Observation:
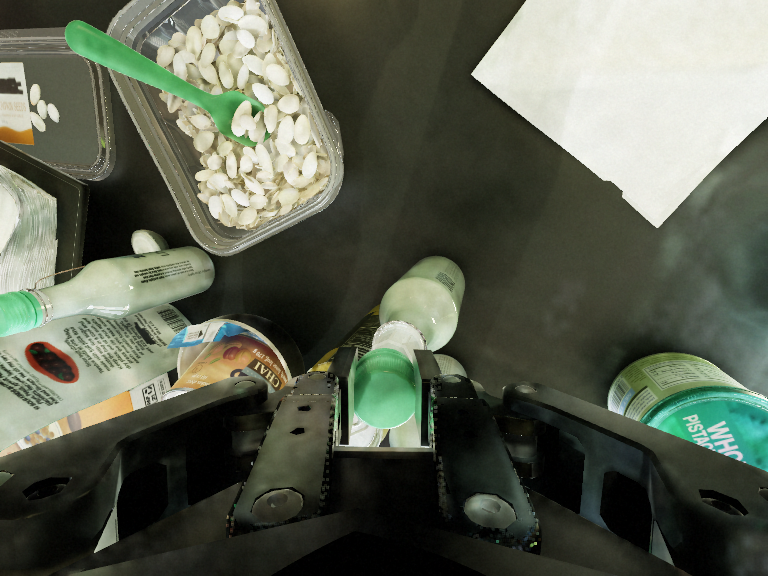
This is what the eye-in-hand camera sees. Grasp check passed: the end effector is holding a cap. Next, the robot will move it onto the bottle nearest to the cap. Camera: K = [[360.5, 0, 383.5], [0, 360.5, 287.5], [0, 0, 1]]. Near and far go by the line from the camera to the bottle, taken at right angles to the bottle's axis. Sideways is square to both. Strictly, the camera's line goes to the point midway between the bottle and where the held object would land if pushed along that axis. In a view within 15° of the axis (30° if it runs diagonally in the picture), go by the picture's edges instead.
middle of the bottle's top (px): (390, 362)
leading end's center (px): (384, 375)
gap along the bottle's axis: 9.7 mm
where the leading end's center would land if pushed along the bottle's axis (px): (390, 365)
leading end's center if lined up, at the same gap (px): (384, 372)

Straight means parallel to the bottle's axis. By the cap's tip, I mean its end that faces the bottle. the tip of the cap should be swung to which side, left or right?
right

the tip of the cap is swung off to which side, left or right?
left

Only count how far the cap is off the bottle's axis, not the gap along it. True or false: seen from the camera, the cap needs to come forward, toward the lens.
True

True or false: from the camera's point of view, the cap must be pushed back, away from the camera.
False
